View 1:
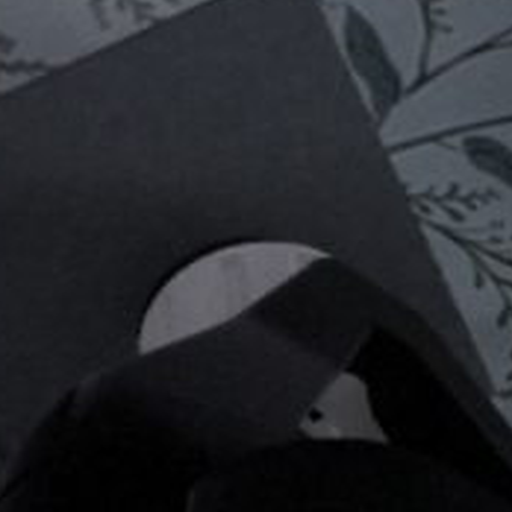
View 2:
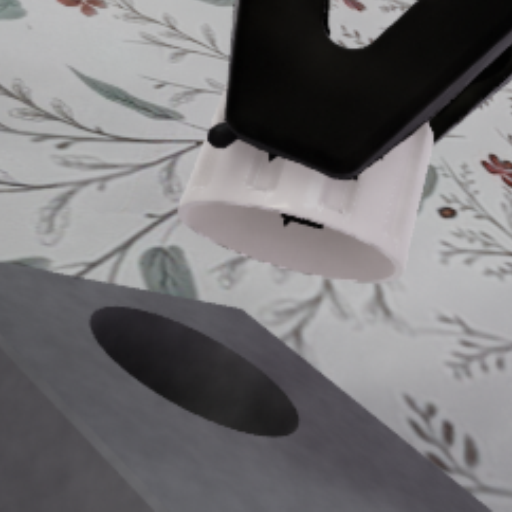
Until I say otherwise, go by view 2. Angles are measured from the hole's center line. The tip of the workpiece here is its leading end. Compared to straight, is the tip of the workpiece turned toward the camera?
Yes

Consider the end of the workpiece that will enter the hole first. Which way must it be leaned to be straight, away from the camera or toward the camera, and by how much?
Away from the camera, 23°

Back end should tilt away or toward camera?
toward

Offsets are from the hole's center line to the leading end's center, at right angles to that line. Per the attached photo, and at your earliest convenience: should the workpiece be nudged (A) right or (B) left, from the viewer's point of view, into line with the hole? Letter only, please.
B

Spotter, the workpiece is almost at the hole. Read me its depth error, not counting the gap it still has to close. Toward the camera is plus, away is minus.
+4.0 mm

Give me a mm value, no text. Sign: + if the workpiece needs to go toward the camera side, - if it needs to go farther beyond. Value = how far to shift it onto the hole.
-4.0

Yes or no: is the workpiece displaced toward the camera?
Yes

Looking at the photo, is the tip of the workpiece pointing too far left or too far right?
It's pointing too far right.

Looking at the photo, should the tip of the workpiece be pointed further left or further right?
It should be pointed further left.

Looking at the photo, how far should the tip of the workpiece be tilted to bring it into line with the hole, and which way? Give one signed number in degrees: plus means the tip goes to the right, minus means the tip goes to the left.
-14°
